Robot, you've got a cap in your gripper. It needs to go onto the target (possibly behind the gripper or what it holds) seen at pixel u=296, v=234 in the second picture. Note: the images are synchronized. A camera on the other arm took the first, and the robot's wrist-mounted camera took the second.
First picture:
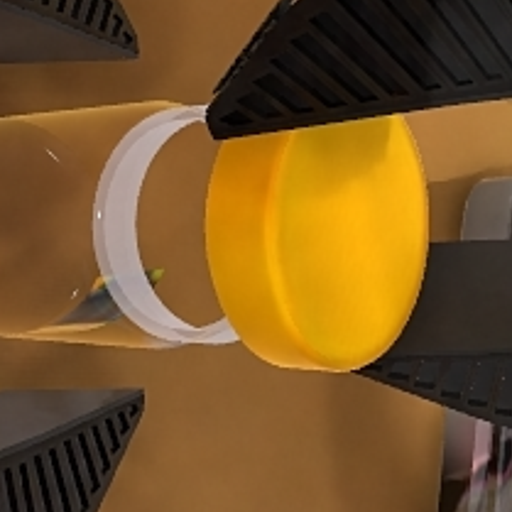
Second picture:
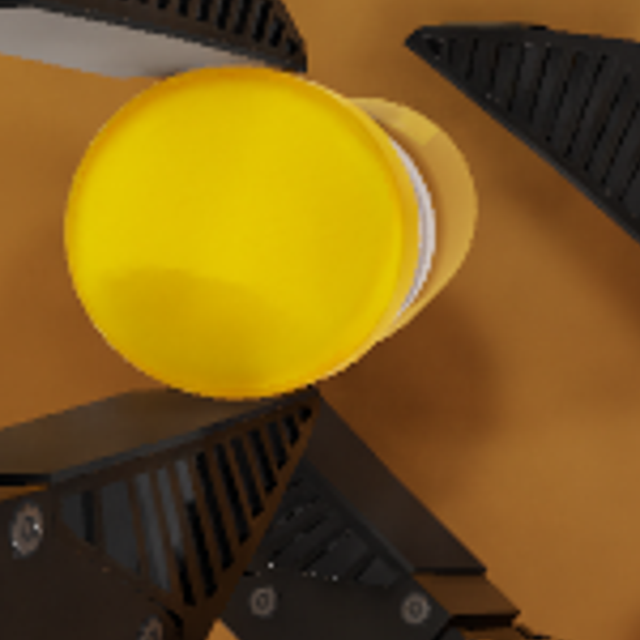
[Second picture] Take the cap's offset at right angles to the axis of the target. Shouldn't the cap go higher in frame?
No
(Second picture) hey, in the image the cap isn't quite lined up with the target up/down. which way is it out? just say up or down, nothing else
up
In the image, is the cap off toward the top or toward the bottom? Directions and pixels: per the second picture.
Top
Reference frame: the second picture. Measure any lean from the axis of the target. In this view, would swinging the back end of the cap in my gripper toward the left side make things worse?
Yes
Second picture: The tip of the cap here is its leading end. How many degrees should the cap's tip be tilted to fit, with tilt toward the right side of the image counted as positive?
-4.3°
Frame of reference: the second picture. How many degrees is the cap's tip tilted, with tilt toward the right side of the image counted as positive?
4.3°
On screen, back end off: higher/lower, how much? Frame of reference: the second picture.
Higher, 4.7°
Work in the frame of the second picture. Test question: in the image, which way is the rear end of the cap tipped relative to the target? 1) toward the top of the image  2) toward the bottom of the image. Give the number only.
1
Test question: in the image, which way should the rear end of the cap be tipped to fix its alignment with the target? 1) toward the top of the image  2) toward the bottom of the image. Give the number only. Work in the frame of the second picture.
2
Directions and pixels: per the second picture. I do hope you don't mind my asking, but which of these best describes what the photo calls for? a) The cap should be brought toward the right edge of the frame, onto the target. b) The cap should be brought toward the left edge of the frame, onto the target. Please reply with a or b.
a
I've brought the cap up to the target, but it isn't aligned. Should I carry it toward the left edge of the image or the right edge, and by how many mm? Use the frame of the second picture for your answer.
The right edge, 1.7 mm
